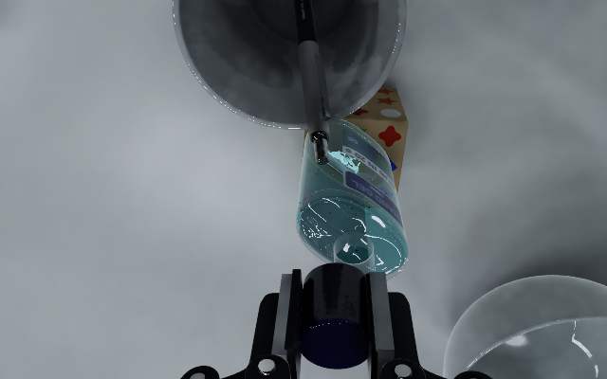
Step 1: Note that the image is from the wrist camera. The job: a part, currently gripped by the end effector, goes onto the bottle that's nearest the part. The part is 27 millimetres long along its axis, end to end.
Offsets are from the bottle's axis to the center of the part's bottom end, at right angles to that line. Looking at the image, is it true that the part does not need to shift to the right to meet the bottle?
No
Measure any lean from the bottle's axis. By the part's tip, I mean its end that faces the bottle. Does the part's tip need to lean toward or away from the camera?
It needs to lean away from the camera.
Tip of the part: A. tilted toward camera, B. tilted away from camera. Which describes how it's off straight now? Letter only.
A
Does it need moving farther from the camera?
No.
